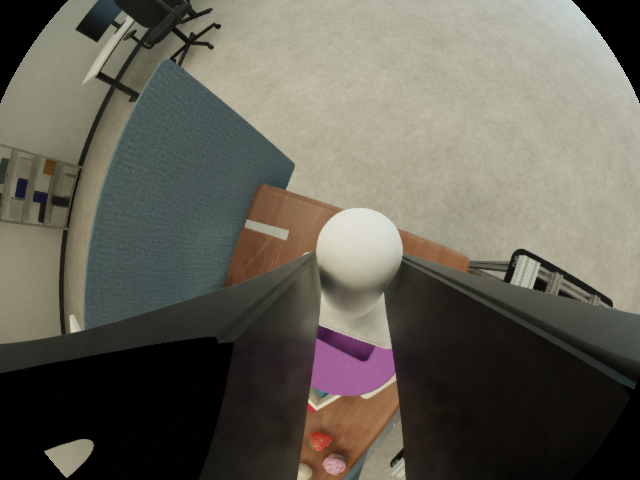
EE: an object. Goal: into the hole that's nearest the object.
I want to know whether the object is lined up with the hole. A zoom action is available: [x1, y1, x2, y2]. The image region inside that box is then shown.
[190, 120, 550, 480]
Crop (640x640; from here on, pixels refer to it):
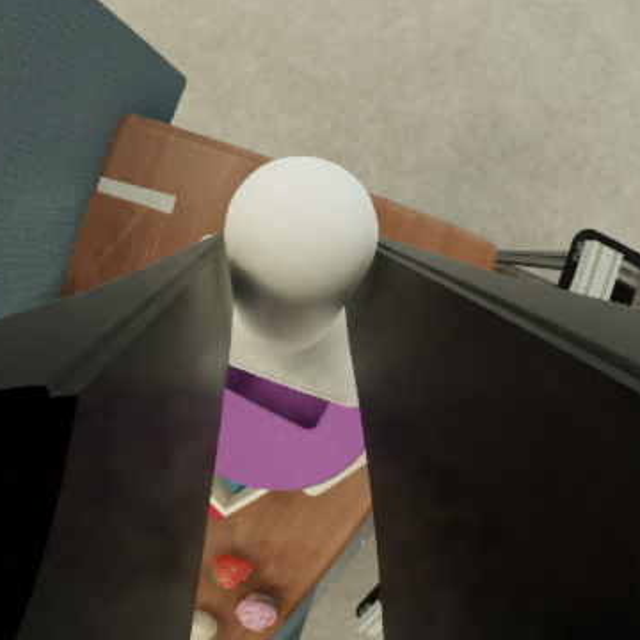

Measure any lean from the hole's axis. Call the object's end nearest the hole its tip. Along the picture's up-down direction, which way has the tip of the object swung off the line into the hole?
Upward

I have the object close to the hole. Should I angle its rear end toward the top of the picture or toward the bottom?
Top

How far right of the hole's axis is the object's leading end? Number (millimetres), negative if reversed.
13

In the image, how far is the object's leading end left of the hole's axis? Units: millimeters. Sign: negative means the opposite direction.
-13

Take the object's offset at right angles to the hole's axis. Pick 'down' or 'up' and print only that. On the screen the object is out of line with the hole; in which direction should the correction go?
up

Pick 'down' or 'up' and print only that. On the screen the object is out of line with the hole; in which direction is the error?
down

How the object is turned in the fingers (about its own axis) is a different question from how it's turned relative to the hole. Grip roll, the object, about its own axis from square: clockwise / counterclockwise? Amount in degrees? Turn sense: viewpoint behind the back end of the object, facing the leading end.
Clockwise, 21°

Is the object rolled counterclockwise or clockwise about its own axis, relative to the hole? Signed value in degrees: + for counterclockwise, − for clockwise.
8

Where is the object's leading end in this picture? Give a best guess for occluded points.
[280, 323]

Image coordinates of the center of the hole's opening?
[277, 380]

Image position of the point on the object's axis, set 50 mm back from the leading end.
[305, 212]

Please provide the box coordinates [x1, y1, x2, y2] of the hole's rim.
[215, 332, 342, 432]

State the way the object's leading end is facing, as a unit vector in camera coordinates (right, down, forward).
[0.04, 0.50, 0.87]

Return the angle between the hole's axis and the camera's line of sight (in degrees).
17°

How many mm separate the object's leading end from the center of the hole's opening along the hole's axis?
Unclear from this far: about 92 to 112 mm. A closer look would help.

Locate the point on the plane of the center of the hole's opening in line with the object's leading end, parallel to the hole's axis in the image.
[309, 407]
